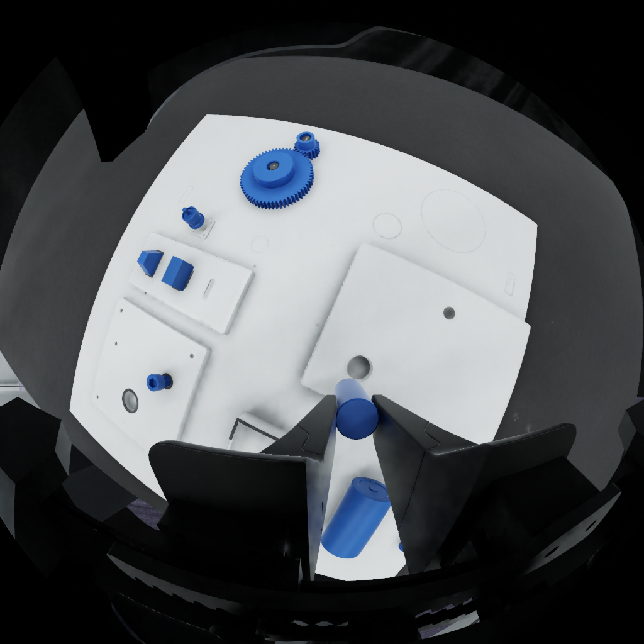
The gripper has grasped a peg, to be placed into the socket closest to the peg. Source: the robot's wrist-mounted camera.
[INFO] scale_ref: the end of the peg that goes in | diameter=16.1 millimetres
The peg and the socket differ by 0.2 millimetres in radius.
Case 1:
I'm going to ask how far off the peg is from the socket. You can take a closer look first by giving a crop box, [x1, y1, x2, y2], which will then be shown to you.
[290, 320, 410, 440]
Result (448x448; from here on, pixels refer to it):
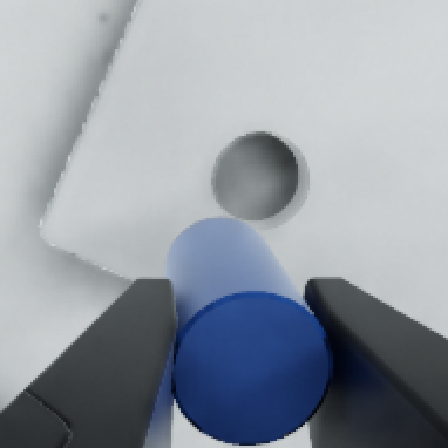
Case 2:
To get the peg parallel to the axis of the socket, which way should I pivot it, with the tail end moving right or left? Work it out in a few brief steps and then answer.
Leading end at (218, 269)
30 mm back along its center line: (238, 320)
If it were straight, that would be at (231, 308)
The difference has a component of 7.1 px right
At about 8.62 px/mm, that's 7.1 / 8.62 = 0.8 mm
Its tail end leans asin(0.8 / 30) = 2° that way, so its leading end points left
So: Left
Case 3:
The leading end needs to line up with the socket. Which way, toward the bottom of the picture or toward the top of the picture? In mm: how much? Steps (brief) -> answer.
Leading end at (218, 269), socket at (260, 180)
Gap along the axis ≈ 24.9 mm
Pushed straight in, it lands at (212, 247)
Its miss has a component of 66.6 px toward the bottom of the picture
Scale that way ≈ 5.77 px/mm
Offset = 66.6 / 5.77 = 11.5 mm
So: 11.5 mm up
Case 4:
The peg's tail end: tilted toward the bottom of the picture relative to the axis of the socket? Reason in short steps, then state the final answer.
Leading end at (218, 269)
30 mm back along its center line: (238, 320)
If it were straight, that would be at (231, 308)
The difference has a component of 11.7 px toward the bottom of the picture
At about 8.35 px/mm, that's 11.7 / 8.35 = 1.4 mm
Its tail end leans asin(1.4 / 30) = 3° that way, so its leading end points toward the top of the picture
So: Yes
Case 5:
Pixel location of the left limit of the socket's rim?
(211, 181)
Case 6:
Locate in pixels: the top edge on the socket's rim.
(260, 131)
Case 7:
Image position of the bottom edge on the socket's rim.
(260, 229)
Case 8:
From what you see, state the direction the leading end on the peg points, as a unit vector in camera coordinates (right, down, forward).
[0.03, 0.07, 1.00]
